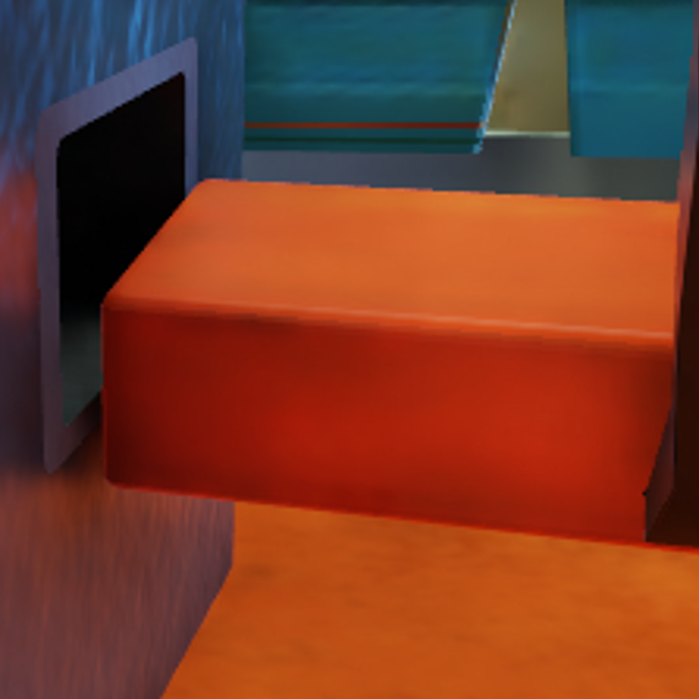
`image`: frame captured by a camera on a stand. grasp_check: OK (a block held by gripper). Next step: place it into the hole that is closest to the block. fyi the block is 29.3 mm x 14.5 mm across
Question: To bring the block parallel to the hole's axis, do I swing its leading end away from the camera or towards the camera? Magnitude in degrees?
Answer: 1° away
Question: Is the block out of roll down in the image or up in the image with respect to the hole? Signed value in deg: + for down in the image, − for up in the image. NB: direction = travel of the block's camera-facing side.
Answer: +5
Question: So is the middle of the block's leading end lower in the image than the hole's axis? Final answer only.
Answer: Yes
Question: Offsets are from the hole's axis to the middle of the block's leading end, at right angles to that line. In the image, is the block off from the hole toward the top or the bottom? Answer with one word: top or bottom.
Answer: bottom
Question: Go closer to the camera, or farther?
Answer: Closer.
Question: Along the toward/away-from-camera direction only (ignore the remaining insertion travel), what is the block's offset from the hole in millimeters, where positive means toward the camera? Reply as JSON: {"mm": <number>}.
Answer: {"mm": -5.0}
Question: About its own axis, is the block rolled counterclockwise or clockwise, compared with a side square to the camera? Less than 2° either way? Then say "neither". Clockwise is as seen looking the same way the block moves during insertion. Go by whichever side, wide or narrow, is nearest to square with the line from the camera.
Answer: Counterclockwise
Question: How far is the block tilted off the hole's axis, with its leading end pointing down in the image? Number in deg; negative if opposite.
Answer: -1
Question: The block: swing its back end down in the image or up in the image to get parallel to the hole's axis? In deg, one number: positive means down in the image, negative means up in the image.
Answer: -1
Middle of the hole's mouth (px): [129, 234]
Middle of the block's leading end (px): [150, 323]
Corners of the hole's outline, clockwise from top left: [55, 141], [186, 69], [184, 302], [62, 430]
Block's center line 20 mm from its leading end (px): [421, 344]
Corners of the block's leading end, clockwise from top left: [197, 175], [194, 343], [98, 492], [95, 296]
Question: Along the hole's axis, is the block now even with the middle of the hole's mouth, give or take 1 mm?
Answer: Yes
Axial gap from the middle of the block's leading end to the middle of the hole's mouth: 0.0007 m
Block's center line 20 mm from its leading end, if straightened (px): [421, 337]
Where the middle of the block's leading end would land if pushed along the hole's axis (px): [141, 322]
